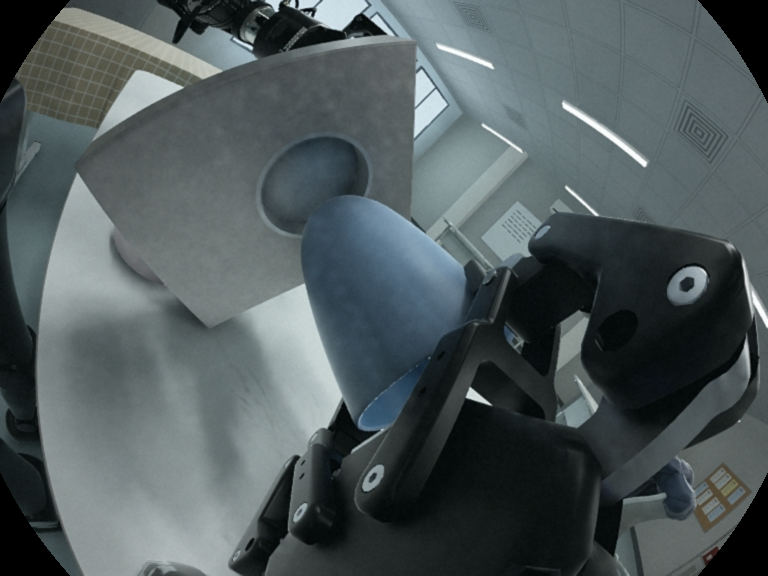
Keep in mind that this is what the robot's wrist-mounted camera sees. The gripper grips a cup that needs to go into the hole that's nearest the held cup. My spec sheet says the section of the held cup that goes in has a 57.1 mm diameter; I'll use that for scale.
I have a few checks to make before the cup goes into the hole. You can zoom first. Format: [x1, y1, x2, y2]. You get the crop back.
[70, 10, 490, 430]
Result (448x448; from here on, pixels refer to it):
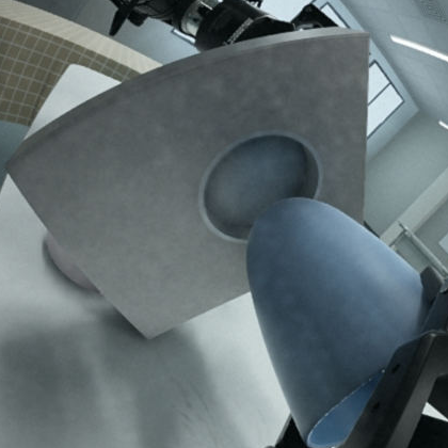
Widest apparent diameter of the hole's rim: 122 px
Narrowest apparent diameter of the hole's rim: 96 px
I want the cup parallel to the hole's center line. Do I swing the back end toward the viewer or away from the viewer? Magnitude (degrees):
Away, 5 degrees
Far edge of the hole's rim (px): (286, 227)
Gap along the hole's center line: 3.2 mm
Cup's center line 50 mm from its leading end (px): (326, 292)
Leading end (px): (288, 233)
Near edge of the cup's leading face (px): (269, 204)
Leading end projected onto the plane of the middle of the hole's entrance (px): (285, 229)
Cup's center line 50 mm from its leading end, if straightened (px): (328, 296)
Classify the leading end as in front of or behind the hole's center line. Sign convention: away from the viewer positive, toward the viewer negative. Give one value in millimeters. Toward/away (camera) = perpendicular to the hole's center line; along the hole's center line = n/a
+32.1
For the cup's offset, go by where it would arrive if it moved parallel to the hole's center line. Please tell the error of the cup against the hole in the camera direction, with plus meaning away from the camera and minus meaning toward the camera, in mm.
+32.1 mm
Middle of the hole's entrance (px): (263, 191)
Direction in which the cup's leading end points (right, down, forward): [-0.46, -0.68, 0.57]
